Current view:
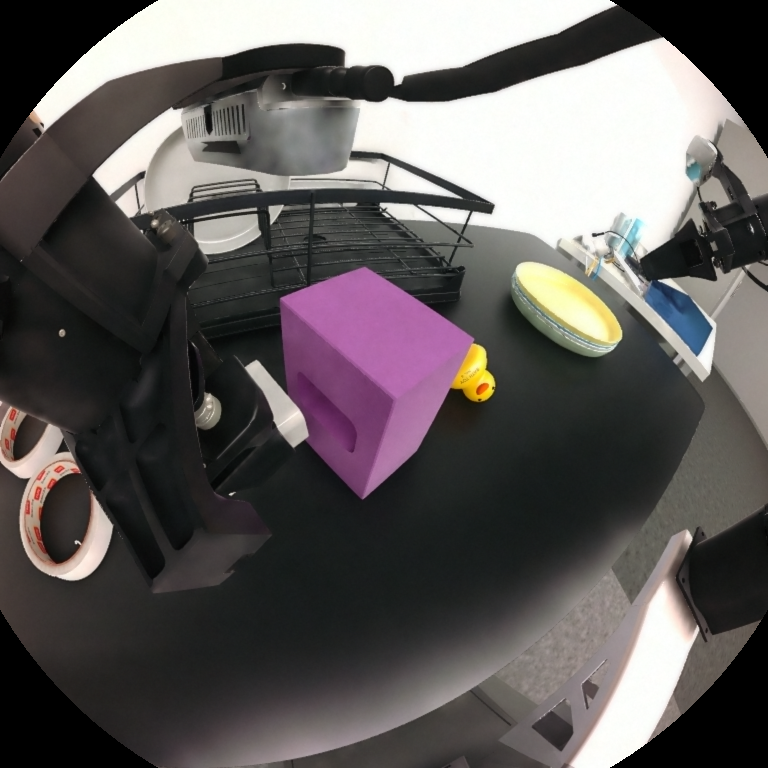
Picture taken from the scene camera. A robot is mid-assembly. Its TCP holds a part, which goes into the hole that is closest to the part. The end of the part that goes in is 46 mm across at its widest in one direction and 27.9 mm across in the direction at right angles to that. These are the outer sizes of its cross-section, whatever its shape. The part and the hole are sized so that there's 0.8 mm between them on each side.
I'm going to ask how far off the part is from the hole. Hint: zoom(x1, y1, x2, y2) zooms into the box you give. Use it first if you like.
zoom(180, 280, 390, 490)
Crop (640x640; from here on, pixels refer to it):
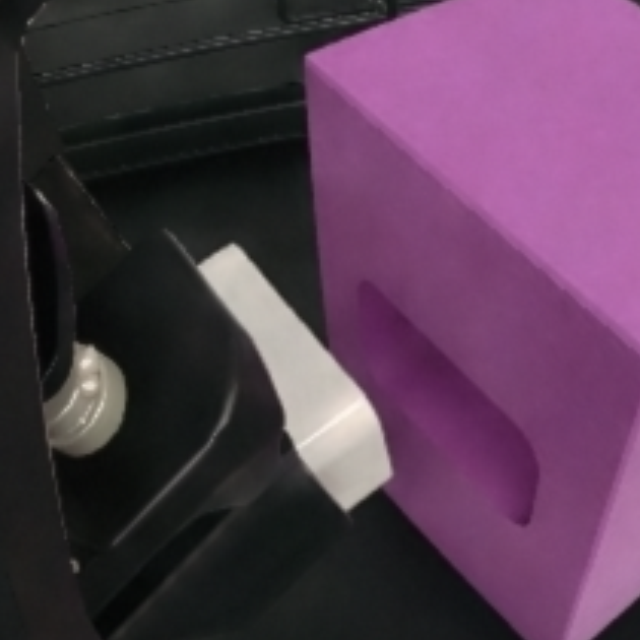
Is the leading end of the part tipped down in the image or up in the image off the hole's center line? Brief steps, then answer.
Leading end at (308, 359)
10 mm back along its center line: (260, 392)
If it were straight, that would be at (260, 389)
The difference has a component of 2.4 px down in the image
At about 5.98 px/mm, that's 2.4 / 5.98 = 0.4 mm
Its rear end leans asin(0.4 / 10) = 2° that way, so its leading end points up in the image
So: up
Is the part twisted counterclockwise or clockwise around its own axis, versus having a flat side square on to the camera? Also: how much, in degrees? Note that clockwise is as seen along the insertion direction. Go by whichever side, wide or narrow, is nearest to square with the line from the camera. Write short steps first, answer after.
Across its leading end, its midline runs from (242, 280) to (387, 450)
Square to the camera, that would run from (237, 247) to (382, 470)
So it's rolled about 34° counterclockwise
So: 34° counterclockwise
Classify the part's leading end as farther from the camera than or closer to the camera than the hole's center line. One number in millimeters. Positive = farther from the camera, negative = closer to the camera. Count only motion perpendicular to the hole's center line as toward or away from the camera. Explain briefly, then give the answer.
Leading end at (308, 359), hole at (441, 404)
Gap along the axis ≈ 14.4 mm
Pushed straight in, it lands at (375, 319)
Its miss has a component of 10.8 px farther from the camera
Scale that way ≈ 2.09 px/mm
Offset = 10.8 / 2.09 = 5.2 mm
So: +5.2
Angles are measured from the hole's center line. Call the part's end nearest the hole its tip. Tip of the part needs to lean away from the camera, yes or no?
Yes
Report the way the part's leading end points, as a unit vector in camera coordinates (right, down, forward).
[0.71, -0.53, 0.47]
